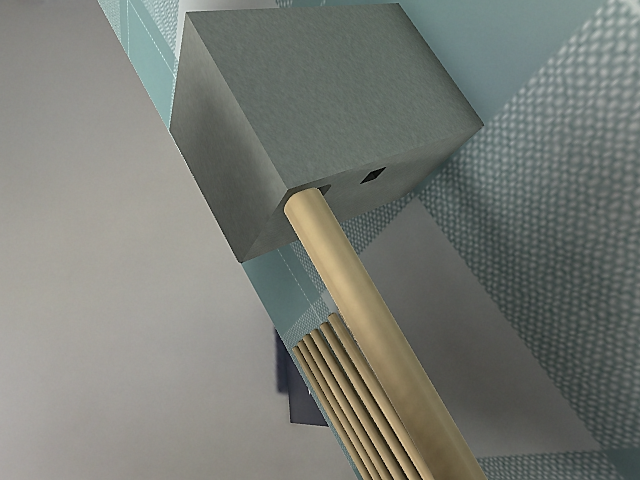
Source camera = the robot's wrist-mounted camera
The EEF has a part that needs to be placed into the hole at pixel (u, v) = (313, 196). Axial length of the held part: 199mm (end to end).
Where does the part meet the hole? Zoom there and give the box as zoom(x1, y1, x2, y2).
zoom(210, 110, 450, 350)
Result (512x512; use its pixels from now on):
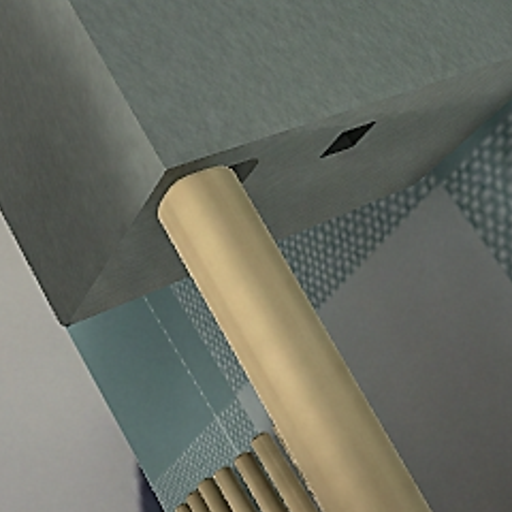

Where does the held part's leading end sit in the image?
[191, 186]

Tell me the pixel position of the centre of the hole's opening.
[219, 184]

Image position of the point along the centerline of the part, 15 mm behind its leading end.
[290, 360]

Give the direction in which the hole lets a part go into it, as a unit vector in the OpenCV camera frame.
[-0.49, -0.85, 0.19]

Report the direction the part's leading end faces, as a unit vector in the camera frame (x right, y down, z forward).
[-0.48, -0.85, 0.20]

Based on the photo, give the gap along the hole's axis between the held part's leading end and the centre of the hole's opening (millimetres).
1

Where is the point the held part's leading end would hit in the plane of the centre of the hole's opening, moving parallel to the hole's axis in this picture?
[182, 171]

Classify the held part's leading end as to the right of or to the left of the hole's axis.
left

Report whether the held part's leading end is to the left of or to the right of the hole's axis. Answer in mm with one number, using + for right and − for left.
-2

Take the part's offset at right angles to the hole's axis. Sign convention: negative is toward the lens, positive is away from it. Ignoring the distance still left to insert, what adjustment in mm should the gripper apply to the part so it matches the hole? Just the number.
8

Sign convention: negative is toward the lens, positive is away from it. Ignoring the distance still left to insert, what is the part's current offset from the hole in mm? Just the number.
-8
